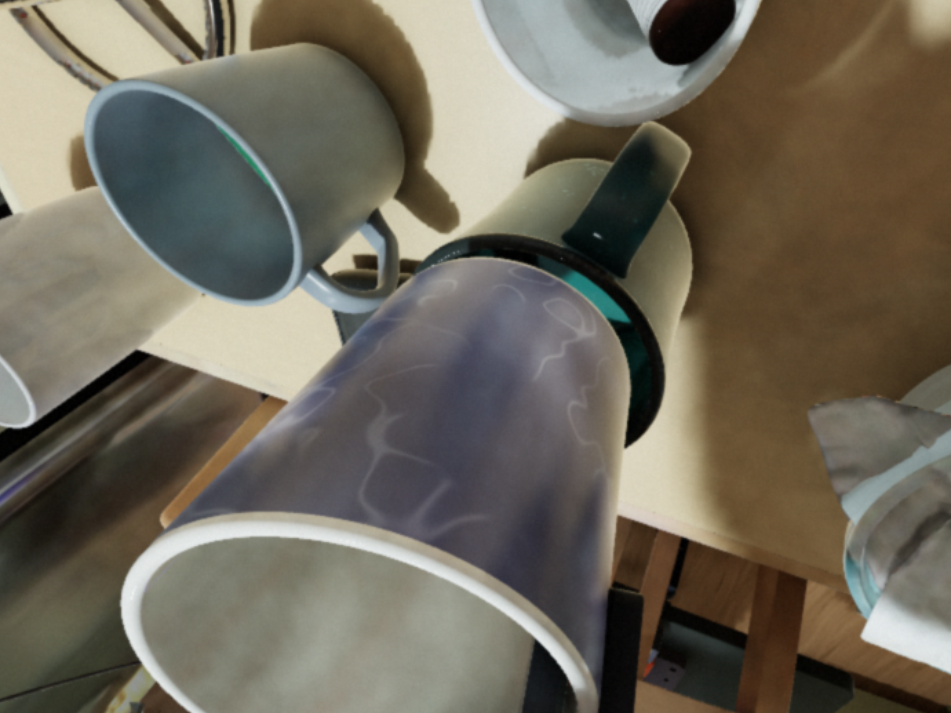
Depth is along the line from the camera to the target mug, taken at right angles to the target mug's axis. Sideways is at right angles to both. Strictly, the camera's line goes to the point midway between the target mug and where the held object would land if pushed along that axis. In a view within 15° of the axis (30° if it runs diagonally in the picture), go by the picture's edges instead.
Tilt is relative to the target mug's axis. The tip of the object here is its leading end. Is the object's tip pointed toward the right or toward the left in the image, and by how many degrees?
Toward the left, 5°
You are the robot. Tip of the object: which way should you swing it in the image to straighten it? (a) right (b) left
a
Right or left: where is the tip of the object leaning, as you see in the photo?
left
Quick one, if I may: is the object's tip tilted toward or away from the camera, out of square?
Away
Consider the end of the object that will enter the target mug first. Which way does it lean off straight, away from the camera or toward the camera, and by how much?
Away from the camera, 10°
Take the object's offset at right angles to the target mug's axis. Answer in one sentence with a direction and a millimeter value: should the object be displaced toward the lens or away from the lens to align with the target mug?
It should be displaced 29.8 mm away from the lens.
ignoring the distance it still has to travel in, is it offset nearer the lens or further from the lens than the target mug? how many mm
nearer the lens, 29.8 mm
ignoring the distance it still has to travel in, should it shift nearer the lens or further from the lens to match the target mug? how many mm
further from the lens, 29.8 mm
